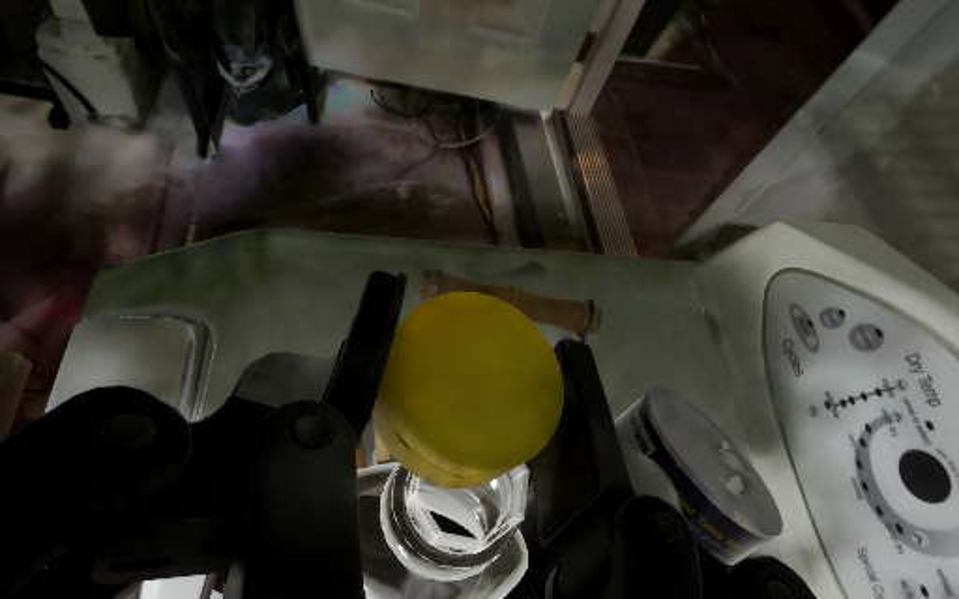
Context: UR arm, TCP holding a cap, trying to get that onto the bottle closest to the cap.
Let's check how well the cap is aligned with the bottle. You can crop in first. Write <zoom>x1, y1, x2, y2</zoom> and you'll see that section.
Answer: <zoom>220, 180, 610, 570</zoom>
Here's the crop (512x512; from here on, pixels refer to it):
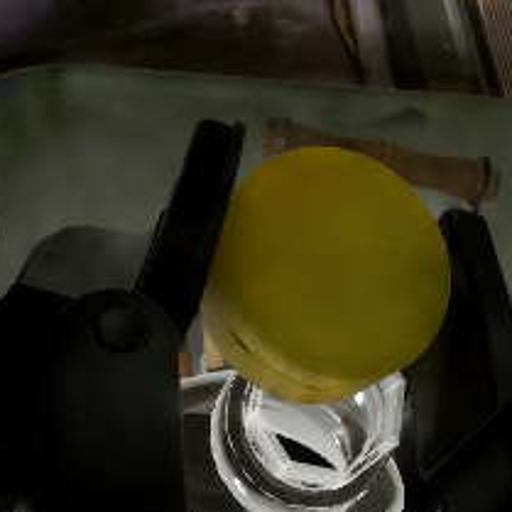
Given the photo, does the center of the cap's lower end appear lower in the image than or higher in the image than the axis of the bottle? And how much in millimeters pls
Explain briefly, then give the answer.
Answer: Leading end at (307, 289), bottle at (331, 394)
Gap along the axis ≈ 24.5 mm
Pushed straight on, it lands at (281, 334)
Its miss has a component of 56.9 px toward the top of the picture
Scale that way ≈ 5.52 px/mm
Offset = 56.9 / 5.52 = 10.3 mm
So: 10.3 mm higher
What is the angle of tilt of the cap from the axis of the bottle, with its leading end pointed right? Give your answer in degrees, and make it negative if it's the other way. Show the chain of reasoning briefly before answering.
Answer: Leading end at (307, 289)
10 mm back along its center line: (329, 267)
If it were straight, that would be at (320, 266)
The difference has a component of 9.2 px right
At about 6.79 px/mm, that's 9.2 / 6.79 = 1.4 mm
Its back end leans asin(1.4 / 10) = 8° that way, so its leading end points left
So: -8
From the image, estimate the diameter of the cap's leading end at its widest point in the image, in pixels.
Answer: 223
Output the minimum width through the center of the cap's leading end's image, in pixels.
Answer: 199
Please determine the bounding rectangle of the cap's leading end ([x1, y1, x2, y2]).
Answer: [198, 190, 406, 404]
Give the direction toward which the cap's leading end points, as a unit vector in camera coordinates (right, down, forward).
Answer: [-0.36, 0.48, 0.80]
